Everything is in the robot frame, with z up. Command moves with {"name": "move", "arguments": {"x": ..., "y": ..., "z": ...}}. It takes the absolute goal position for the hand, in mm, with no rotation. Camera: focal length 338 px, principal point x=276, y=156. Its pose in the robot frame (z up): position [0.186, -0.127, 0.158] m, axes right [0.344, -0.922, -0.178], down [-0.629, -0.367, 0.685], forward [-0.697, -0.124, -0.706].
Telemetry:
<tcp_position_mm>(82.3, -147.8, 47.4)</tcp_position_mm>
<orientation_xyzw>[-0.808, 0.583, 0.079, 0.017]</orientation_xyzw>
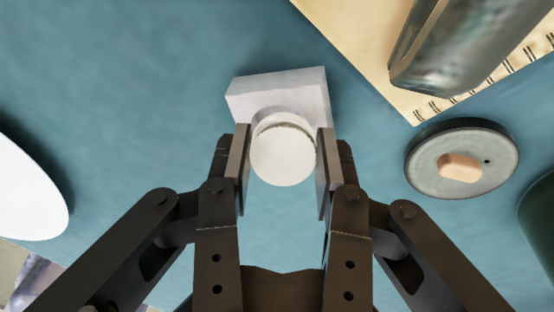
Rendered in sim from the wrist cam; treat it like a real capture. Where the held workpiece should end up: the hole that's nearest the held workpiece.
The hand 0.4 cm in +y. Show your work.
Now at (82.3, -147.8, 47.4)
Move by (0.0, 4.0, 0.0)
x: 82.3 + 0.0 = 82.3
y: -147.8 + 4.0 = -143.8
z: 47.4 + 0.0 = 47.4
Answer: {"name": "move", "arguments": {"x": 82.3, "y": -143.8, "z": 47.4}}
